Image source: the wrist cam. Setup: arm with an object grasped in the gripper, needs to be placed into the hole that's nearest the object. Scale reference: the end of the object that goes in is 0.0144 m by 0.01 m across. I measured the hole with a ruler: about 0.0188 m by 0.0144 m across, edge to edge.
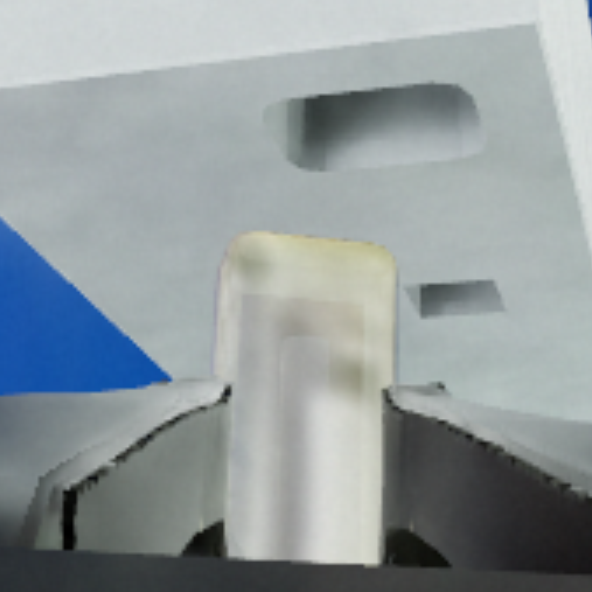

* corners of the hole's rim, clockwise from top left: (251, 102), (466, 78), (492, 155), (295, 174)
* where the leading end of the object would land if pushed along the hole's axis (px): (309, 118)
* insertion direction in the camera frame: [0.04, -0.88, 0.48]
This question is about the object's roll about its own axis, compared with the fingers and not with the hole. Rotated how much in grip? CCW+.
-9°
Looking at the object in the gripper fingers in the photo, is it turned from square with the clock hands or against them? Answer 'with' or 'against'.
with
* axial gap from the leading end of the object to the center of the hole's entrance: 12.4 mm
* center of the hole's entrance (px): (375, 129)
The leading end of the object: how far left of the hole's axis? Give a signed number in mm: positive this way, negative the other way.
5.9
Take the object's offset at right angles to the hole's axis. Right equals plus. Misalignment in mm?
-5.9 mm
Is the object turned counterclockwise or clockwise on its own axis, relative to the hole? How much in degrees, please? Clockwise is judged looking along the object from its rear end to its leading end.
26 degrees clockwise
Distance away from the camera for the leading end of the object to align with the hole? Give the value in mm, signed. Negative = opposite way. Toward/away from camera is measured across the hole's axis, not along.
2.0
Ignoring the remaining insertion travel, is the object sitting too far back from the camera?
No.
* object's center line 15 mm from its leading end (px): (300, 424)
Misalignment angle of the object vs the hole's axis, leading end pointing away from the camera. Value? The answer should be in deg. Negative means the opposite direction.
-4
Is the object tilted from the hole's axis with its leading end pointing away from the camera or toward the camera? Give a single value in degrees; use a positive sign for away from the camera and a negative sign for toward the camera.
-4
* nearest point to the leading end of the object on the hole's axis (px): (375, 258)
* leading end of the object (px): (306, 247)
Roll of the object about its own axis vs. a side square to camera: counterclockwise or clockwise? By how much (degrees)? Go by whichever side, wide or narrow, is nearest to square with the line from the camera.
10 degrees clockwise
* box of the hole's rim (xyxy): [251, 78, 492, 174]
